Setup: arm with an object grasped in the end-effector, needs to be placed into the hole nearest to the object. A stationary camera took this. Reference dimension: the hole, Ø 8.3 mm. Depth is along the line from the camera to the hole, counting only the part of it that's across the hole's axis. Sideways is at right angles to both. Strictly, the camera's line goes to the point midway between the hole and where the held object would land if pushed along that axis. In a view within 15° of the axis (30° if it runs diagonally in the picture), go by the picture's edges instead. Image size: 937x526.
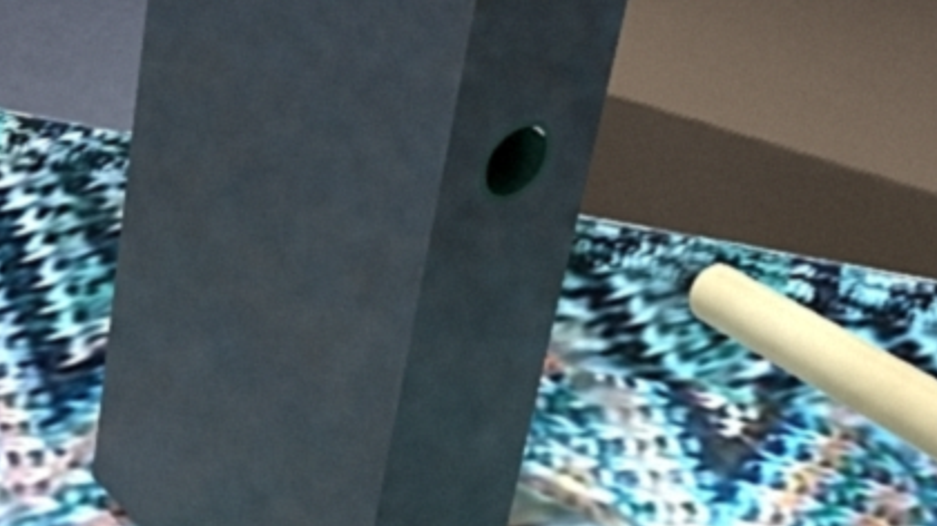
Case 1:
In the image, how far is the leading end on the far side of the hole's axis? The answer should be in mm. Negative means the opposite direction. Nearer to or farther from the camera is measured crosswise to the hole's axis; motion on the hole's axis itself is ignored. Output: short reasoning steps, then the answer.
Leading end at (706, 287), hole at (516, 161)
Gap along the axis ≈ 29.7 mm
Pushed straight in, it lands at (517, 145)
Its miss has a component of 8.6 px toward the camera
Scale that way ≈ 5.84 px/mm
Offset = 8.6 / 5.84 = 1.5 mm
So: -1.5
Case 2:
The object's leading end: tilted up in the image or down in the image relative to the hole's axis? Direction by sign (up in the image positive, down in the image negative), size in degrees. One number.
-5
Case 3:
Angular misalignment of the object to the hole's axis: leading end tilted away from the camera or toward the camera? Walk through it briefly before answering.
Leading end at (706, 287)
20 mm back along its center line: (842, 365)
If it were straight, that would be at (848, 395)
The difference has a component of 19.1 px toward the camera
At about 5.24 px/mm, that's 19.1 / 5.24 = 3.6 mm
Its tail end leans asin(3.6 / 20) = 10° that way, so its leading end points away from the camera
So: Away
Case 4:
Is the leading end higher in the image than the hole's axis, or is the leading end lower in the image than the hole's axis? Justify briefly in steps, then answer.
Leading end at (706, 287), hole at (516, 161)
Gap along the axis ≈ 29.7 mm
Pushed straight in, it lands at (517, 145)
Its miss has a component of 13.8 px up in the image
Scale that way ≈ 9.46 px/mm
Offset = 13.8 / 9.46 = 1.5 mm
So: Higher
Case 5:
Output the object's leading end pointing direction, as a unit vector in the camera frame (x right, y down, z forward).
[-0.58, -0.37, 0.72]
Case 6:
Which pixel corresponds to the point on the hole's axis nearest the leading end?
(703, 304)
